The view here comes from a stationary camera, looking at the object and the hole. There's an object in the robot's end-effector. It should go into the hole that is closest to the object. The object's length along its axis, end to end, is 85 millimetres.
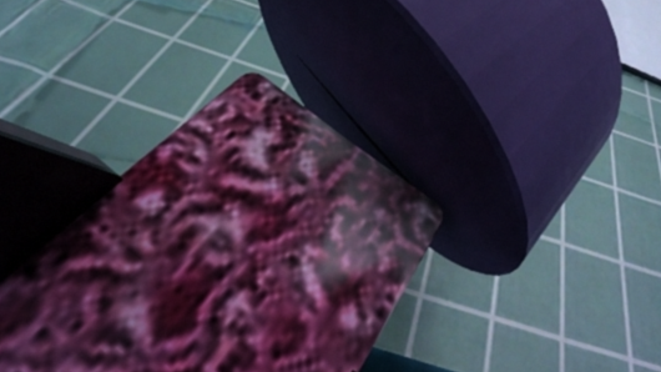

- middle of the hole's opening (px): (362, 131)
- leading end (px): (346, 137)
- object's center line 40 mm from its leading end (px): (192, 316)
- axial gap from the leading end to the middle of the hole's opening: 6 mm
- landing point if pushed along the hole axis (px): (366, 123)
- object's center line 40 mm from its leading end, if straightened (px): (155, 277)
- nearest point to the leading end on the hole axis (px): (344, 144)
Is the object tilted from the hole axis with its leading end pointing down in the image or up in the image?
up
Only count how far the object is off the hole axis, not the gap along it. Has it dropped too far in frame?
No
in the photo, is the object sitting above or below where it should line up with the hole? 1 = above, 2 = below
1
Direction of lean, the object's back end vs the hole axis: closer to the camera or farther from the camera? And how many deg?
closer, 2 degrees
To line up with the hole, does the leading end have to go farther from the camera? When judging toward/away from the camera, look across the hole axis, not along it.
yes
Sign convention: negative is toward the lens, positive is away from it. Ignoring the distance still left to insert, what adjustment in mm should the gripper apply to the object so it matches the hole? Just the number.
6
